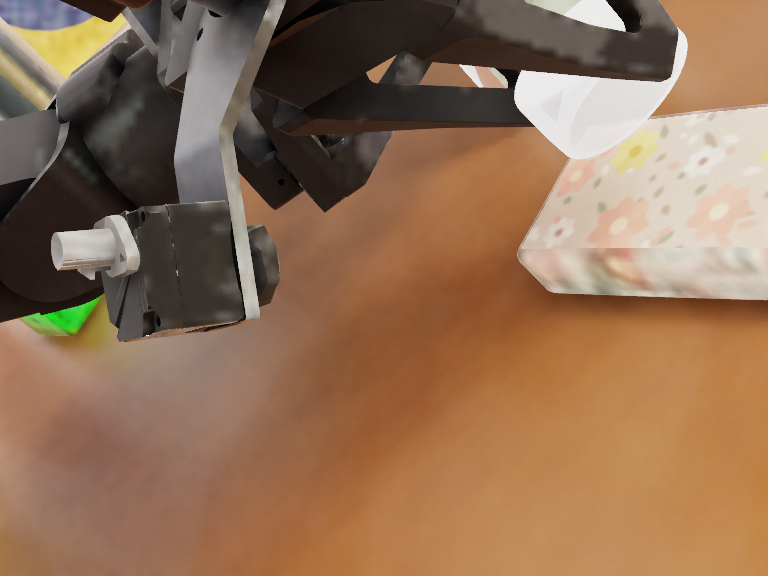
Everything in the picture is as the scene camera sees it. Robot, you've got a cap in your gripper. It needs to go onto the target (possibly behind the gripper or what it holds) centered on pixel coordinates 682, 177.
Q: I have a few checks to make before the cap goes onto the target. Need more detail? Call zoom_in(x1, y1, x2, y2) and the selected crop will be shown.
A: zoom_in(348, 0, 768, 420)
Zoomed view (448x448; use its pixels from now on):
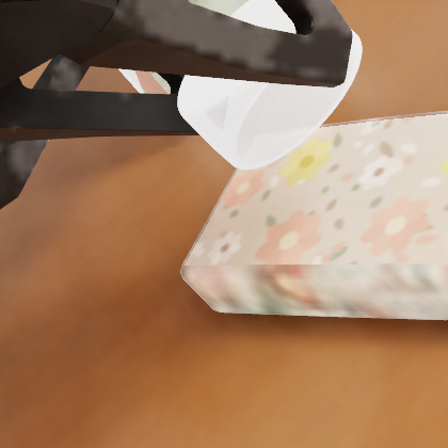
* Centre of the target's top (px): [356, 189]
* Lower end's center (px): [293, 100]
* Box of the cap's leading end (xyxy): [229, 31, 363, 170]
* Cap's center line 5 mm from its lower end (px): [280, 88]
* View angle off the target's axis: 55 degrees
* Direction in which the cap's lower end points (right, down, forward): [0.74, 0.57, 0.36]
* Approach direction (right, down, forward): [0.64, 0.59, 0.49]
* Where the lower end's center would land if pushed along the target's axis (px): [360, 182]
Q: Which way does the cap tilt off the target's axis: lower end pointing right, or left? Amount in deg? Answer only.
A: Right, 7 degrees
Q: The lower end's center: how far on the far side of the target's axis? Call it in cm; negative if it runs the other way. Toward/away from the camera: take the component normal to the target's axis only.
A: 0.14
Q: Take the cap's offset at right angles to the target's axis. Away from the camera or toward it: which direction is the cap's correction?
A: Toward the camera.
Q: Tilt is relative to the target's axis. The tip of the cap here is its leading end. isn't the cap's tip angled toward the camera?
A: yes
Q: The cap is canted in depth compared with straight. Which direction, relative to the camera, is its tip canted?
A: Toward the camera
